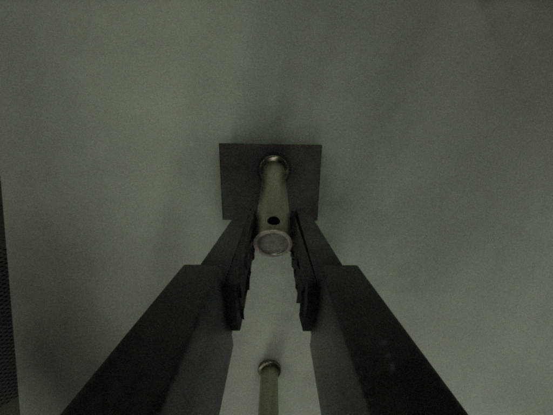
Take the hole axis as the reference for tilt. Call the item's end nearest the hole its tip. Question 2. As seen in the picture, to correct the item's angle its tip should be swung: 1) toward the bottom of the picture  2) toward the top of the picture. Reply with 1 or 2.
1

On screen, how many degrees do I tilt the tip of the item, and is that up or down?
25°, down

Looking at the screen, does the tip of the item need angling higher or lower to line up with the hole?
Lower
